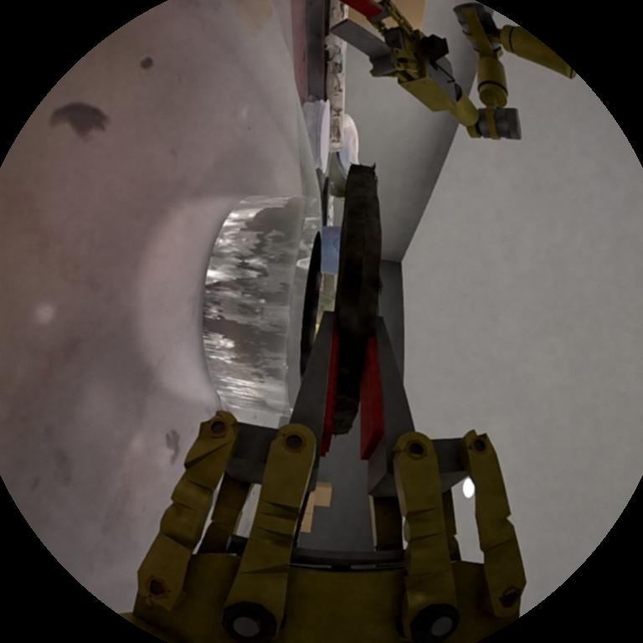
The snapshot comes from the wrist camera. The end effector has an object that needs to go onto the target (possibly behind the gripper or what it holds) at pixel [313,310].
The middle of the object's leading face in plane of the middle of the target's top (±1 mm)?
No

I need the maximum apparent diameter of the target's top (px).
159 px

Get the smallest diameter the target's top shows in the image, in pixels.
14 px

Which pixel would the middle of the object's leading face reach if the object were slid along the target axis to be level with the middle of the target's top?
[312, 301]

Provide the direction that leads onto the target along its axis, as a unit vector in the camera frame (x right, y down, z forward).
[-0.99, -0.10, 0.04]

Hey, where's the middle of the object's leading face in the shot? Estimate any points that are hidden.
[334, 303]

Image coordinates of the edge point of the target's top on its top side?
[321, 234]

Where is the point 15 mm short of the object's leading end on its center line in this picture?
[352, 305]

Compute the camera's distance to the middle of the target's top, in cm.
21.2 cm

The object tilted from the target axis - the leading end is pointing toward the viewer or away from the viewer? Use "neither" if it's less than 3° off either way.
neither

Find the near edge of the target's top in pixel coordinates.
[303, 311]

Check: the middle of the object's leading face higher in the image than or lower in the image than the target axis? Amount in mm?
Higher, 7.5 mm

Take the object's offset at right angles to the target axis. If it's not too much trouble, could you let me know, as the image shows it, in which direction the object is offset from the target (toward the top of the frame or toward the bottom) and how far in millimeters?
Toward the top of the frame, 7.5 mm

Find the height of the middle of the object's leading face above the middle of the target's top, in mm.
17.4 mm
